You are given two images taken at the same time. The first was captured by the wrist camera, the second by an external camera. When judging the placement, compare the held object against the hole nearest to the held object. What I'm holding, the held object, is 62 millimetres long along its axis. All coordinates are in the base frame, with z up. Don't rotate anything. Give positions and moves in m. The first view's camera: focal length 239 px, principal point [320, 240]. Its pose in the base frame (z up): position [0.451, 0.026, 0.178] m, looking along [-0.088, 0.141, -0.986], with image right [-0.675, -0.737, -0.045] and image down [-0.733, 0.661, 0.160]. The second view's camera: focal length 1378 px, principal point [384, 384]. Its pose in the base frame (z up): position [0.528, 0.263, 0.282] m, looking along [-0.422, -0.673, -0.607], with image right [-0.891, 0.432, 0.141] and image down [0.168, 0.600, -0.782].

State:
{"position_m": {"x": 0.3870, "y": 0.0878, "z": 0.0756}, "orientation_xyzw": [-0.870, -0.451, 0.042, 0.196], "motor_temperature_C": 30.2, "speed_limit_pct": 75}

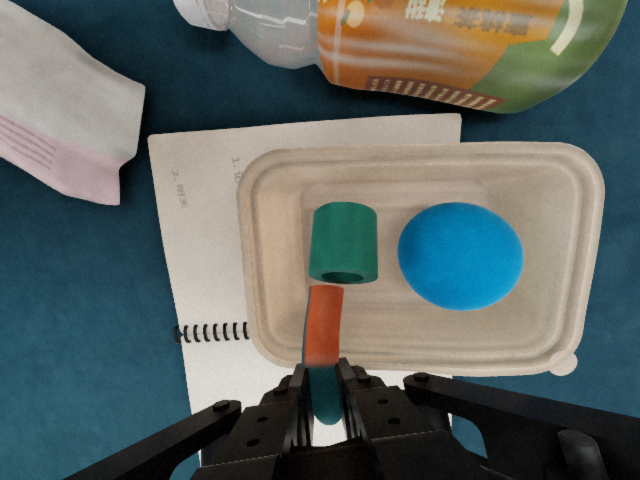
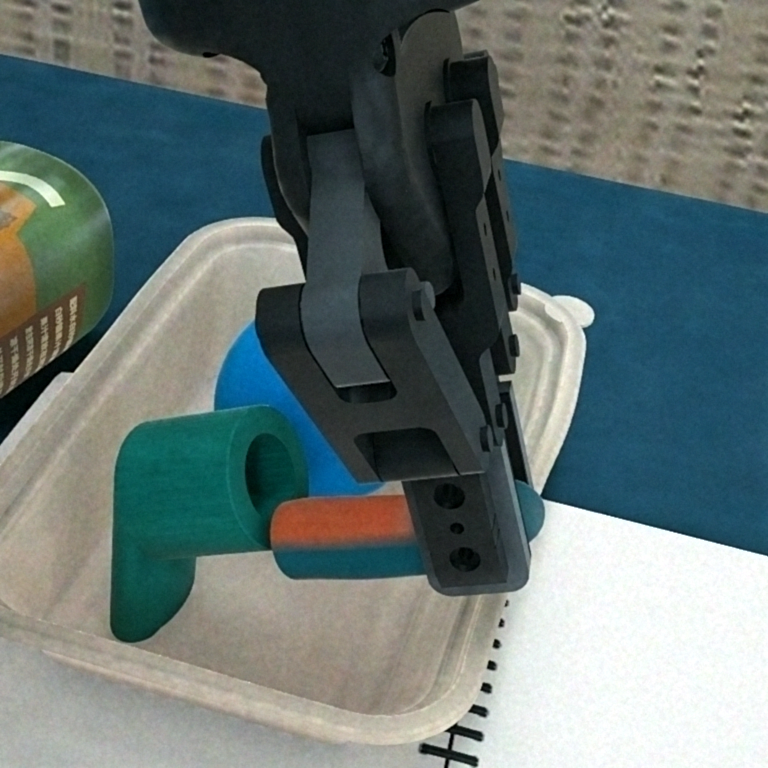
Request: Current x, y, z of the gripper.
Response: {"x": 0.3870, "y": 0.0878, "z": 0.0756}
